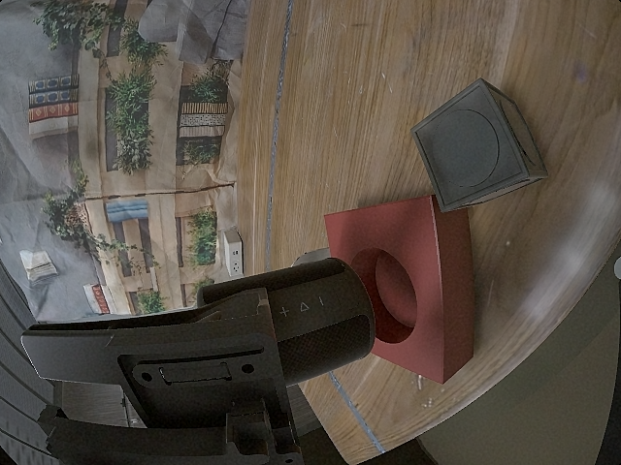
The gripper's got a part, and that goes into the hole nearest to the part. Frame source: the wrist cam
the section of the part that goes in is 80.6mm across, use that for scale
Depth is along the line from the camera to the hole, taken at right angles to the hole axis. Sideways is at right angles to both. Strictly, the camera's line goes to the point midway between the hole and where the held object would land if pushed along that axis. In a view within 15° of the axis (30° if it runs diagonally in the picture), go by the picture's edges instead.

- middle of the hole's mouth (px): [378, 297]
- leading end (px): [346, 307]
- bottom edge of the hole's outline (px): [396, 343]

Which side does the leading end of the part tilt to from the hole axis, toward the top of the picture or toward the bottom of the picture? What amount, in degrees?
2° down
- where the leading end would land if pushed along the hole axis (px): [379, 294]

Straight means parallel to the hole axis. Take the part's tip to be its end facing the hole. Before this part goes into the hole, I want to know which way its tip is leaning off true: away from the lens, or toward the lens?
Toward the lens

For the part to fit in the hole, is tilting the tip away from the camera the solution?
Yes
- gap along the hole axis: 34 mm

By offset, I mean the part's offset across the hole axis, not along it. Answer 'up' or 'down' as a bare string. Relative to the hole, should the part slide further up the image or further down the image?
down

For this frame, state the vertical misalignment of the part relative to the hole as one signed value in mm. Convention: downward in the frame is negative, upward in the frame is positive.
+2 mm
